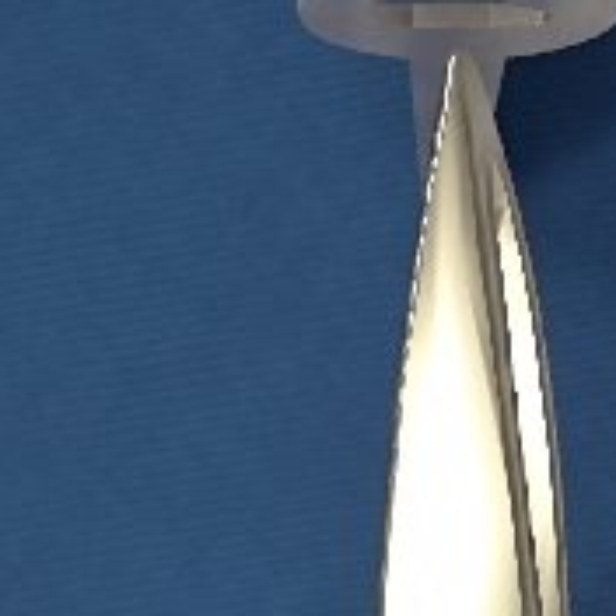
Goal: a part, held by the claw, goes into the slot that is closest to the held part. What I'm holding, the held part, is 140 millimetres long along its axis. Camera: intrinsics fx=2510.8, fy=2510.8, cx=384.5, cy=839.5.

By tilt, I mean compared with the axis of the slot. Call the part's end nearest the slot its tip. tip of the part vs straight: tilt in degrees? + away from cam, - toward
-8°
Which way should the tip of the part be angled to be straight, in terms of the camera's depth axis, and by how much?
Away from the camera, 8°
